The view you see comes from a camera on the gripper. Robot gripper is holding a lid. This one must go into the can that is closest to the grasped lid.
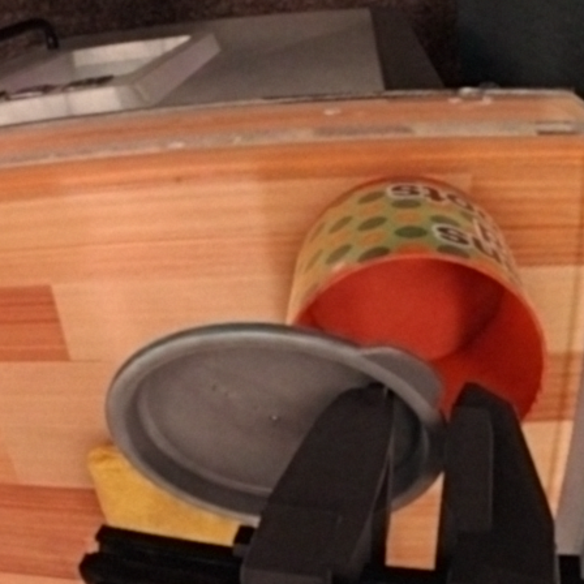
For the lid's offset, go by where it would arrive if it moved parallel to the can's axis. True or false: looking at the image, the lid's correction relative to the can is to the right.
True
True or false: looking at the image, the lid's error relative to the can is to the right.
False
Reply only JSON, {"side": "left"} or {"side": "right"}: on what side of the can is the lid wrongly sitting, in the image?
{"side": "left"}
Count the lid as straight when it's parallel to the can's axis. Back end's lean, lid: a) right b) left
b
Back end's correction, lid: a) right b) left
a
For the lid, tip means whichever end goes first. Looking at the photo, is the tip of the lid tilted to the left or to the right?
To the right.
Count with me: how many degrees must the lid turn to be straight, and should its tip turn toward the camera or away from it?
16.2 degrees, away from the camera.
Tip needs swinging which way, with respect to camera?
Away from the camera.
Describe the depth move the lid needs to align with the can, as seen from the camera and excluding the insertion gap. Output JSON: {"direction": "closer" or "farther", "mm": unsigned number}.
{"direction": "farther", "mm": 8.6}
